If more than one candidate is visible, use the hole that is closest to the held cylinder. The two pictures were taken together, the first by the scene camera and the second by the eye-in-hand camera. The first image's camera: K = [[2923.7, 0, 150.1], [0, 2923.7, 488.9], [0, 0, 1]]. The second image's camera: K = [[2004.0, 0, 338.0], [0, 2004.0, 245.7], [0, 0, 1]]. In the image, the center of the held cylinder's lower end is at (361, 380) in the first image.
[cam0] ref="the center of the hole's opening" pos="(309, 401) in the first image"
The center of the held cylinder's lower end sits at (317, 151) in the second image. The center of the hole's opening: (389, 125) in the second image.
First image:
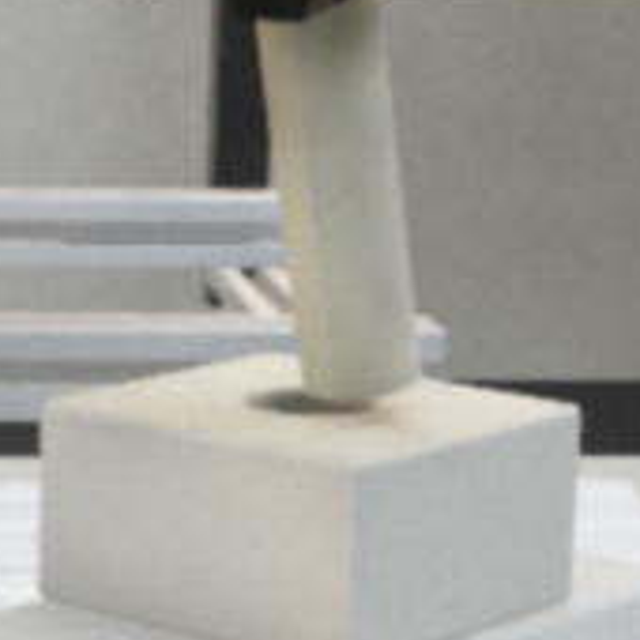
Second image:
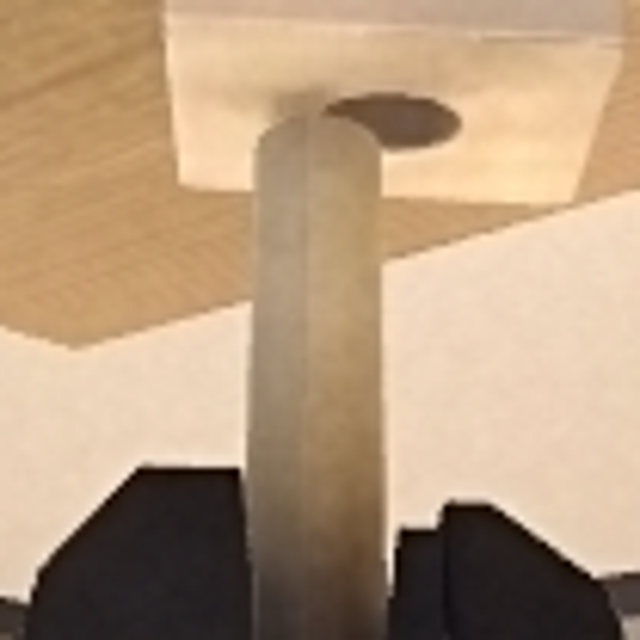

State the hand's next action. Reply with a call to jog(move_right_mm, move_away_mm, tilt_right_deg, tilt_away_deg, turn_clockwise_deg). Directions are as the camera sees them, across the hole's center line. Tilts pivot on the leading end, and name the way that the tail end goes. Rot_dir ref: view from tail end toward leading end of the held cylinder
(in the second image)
jog(4.9, 0.4, -2, 12, 0)
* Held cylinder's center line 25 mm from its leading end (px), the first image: (321, 48)
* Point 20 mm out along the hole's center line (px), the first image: (319, 133)
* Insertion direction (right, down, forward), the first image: [-0.02, 0.97, 0.23]
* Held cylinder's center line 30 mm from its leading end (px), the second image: (315, 555)
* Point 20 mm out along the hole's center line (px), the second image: (380, 402)
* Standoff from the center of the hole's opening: 2 mm
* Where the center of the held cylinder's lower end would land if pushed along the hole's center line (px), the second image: (319, 119)
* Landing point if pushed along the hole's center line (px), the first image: (360, 411)

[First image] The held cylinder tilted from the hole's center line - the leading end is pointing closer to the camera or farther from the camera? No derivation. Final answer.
Farther

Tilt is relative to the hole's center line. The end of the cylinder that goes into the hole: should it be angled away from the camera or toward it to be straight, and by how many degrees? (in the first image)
Toward the camera, 9°
